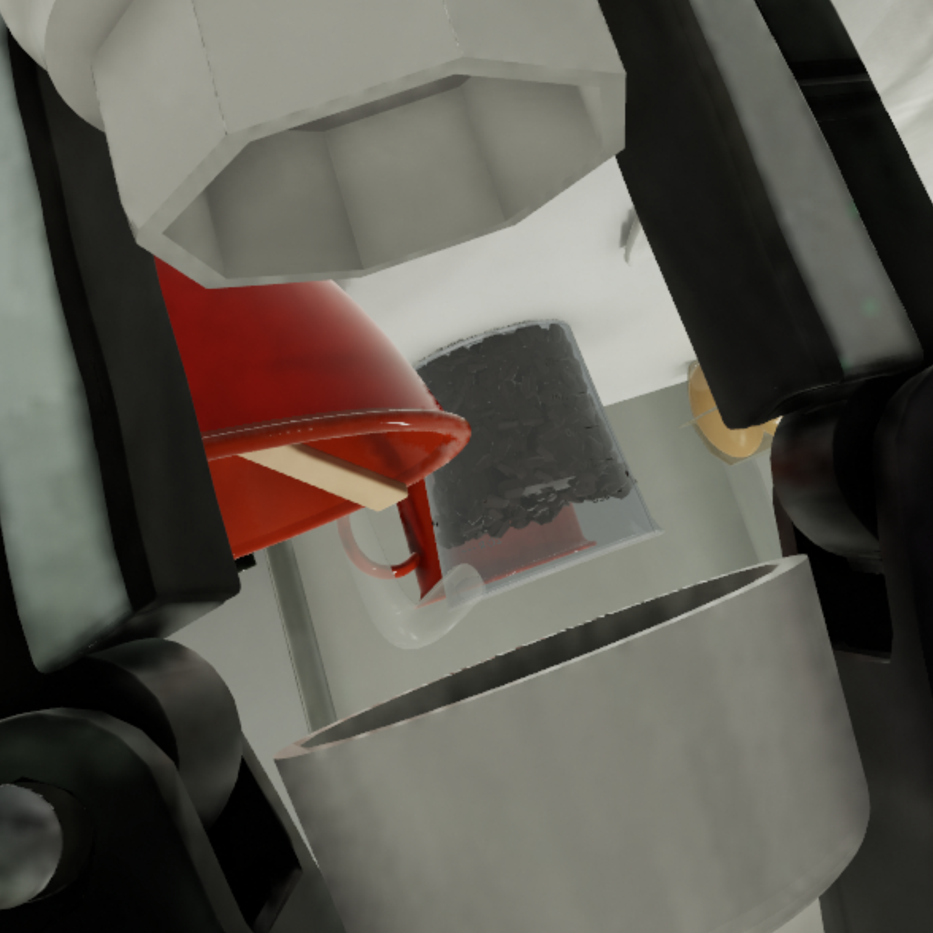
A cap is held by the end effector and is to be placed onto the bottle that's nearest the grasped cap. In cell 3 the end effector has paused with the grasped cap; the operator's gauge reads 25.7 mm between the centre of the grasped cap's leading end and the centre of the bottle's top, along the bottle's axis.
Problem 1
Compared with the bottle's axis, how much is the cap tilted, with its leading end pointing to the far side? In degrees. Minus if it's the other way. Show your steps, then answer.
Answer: Leading end at (546, 650)
10 mm back along its center line: (603, 827)
If it were straight, that would be at (602, 828)
The difference has a component of 0.0 px to the far side
At about 3.78 px/mm, that's 0.0 / 3.78 = 0.0 mm
Its tail end leans asin(0.0 / 10) = 0° that way
=> 0

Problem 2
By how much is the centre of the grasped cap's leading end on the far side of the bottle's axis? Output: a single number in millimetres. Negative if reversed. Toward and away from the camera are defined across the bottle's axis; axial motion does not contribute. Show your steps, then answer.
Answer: Leading end at (546, 650), bottle at (402, 189)
Gap along the axis ≈ 25.7 mm
Pushed straight on, it lands at (424, 258)
Its miss has a component of 71.8 px to the far side
Scale that way ≈ 5.29 px/mm
Offset = 71.8 / 5.29 = 13.6 mm
=> +13.6
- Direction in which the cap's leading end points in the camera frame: [-0.33, -0.90, 0.30]
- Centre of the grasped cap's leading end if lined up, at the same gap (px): (550, 665)
